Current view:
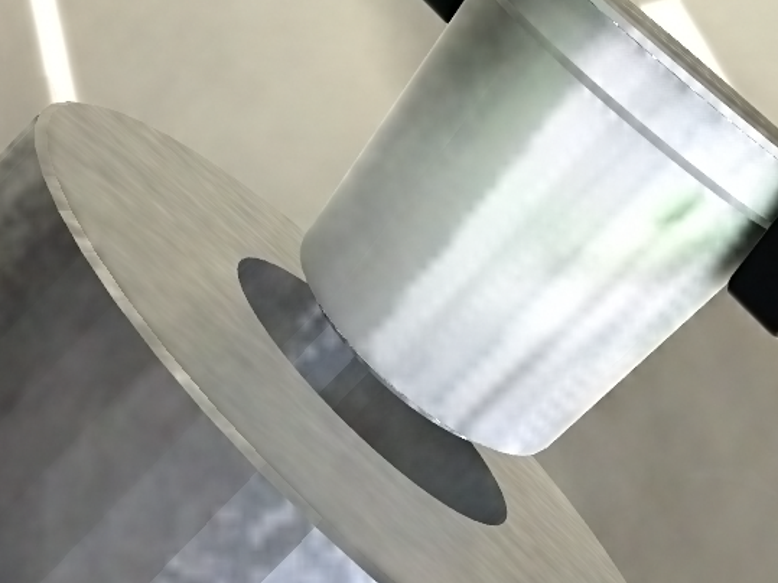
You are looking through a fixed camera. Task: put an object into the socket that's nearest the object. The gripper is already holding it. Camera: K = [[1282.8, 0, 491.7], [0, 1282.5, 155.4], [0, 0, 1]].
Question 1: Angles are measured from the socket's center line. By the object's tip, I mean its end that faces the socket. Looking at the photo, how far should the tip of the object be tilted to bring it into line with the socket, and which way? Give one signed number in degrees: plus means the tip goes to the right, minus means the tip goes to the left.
-3°

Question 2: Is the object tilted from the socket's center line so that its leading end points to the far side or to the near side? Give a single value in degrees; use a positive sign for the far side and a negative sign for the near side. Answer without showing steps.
9

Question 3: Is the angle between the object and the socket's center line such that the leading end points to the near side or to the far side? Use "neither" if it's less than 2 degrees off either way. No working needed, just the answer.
far side

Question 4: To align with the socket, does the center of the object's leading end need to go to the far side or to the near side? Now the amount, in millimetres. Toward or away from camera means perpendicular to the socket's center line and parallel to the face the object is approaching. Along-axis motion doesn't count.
0.6 mm to the near side
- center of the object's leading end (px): (417, 348)
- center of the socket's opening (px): (375, 386)
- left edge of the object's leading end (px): (302, 245)
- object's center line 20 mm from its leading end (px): (530, 218)
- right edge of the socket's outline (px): (507, 516)
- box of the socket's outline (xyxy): [238, 257, 506, 525]
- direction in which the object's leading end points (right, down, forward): [-0.64, 0.75, 0.18]
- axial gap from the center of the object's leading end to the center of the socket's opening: 6.3 mm
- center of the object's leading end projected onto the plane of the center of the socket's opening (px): (379, 388)
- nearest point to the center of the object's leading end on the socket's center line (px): (413, 346)
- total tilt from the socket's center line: 10 degrees
